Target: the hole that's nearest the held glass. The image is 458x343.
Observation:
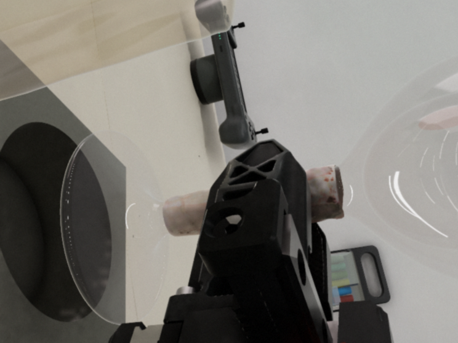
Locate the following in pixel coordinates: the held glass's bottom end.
(121, 224)
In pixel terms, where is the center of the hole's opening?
(63, 218)
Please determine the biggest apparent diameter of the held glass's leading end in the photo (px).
195 px
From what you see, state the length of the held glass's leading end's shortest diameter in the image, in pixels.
104 px
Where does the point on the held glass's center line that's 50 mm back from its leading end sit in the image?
(255, 203)
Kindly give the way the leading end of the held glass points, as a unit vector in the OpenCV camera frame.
[-0.94, 0.17, 0.28]
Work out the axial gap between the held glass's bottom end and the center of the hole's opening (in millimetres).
21 mm
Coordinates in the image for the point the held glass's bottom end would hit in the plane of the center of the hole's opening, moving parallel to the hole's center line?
(68, 237)
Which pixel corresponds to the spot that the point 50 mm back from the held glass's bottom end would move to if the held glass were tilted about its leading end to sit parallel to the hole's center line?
(256, 193)
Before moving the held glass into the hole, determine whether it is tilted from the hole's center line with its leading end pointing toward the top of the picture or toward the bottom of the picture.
Up
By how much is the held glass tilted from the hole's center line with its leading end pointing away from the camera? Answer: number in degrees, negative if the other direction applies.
+6
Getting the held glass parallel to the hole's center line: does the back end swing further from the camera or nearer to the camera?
Further
